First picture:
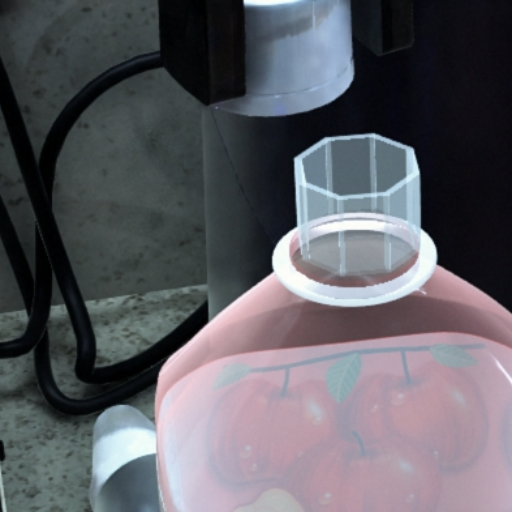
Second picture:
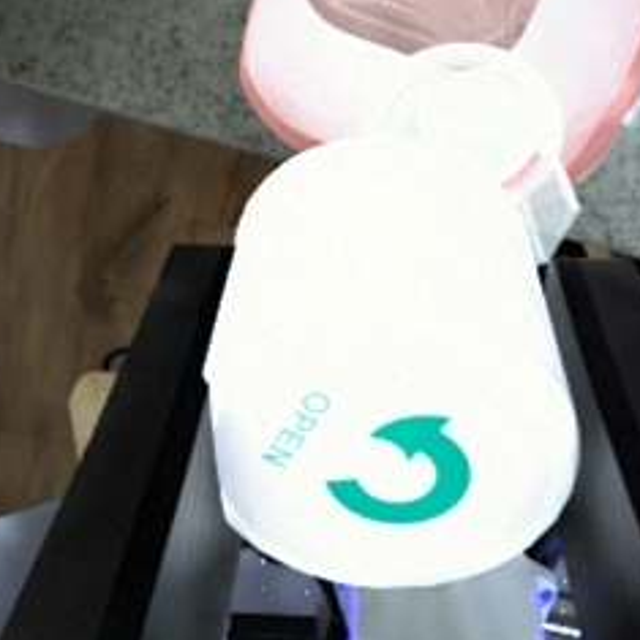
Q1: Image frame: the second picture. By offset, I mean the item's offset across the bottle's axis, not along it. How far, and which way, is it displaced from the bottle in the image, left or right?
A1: 13 mm left

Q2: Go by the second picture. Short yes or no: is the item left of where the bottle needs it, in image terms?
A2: Yes

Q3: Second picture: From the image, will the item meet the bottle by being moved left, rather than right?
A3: No

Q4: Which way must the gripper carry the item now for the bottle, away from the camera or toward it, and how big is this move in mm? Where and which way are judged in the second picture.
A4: Away from the camera, 9 mm.

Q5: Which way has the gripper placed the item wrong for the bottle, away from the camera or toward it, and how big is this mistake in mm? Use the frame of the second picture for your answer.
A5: Toward the camera, 9 mm.
